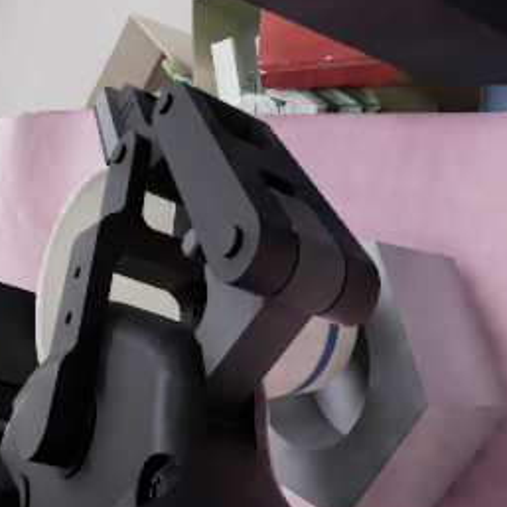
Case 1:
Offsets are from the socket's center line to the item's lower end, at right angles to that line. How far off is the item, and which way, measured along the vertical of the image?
14.0 mm toward the top

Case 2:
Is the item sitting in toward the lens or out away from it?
in

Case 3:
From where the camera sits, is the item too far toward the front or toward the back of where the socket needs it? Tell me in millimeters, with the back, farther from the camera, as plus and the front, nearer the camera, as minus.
-3.9 mm

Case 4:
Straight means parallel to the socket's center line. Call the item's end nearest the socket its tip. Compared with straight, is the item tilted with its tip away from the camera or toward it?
It's tilted with its tip away from the camera.

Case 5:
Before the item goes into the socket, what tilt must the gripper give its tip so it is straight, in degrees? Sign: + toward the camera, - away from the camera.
+4.1°
